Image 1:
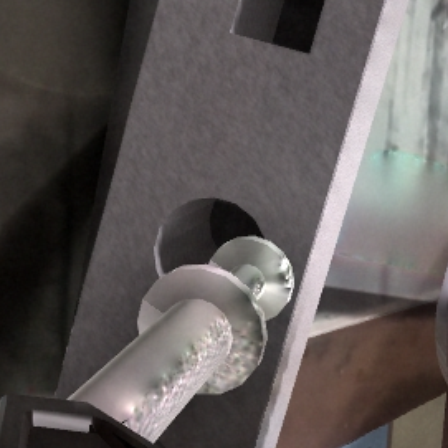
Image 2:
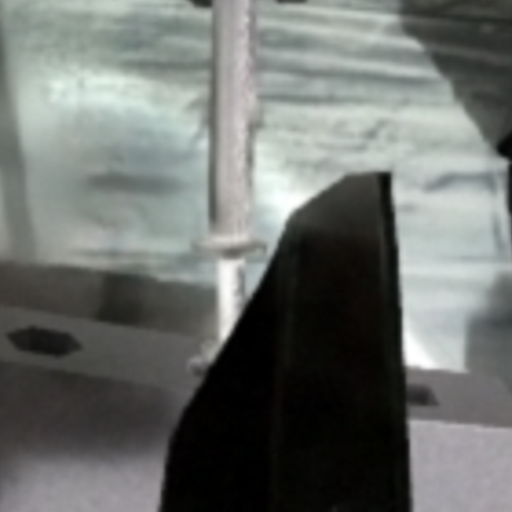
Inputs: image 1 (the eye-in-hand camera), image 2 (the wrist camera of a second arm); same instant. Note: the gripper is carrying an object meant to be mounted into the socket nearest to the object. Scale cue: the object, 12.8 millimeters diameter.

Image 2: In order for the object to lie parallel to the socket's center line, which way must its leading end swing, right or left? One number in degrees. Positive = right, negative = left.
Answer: -9

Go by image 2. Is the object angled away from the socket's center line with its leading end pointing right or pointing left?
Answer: right

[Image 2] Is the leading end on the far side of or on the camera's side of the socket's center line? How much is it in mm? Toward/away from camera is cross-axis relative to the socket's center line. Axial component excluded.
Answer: camera's side, 6 mm

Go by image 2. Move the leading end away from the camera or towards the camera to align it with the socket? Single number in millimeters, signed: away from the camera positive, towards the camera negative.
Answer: 6

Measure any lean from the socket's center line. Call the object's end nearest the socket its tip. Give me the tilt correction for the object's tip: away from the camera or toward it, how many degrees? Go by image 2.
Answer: Away from the camera, 4°

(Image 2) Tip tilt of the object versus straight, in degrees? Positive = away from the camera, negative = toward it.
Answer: -4°
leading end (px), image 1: (251, 277)
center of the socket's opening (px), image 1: (210, 255)
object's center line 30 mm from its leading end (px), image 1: (156, 375)
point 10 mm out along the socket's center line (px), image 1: (191, 268)
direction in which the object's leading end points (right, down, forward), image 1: [0.35, -0.19, 0.92]
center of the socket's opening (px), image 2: (227, 370)
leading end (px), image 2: (231, 355)
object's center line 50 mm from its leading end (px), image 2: (234, 43)
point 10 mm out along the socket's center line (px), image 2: (235, 314)
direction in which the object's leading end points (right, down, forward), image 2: [-0.03, 1.00, 0.07]
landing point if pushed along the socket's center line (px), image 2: (227, 383)
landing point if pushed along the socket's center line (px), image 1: (258, 270)

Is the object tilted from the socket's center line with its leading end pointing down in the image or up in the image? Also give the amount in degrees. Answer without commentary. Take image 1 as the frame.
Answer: up, 7°
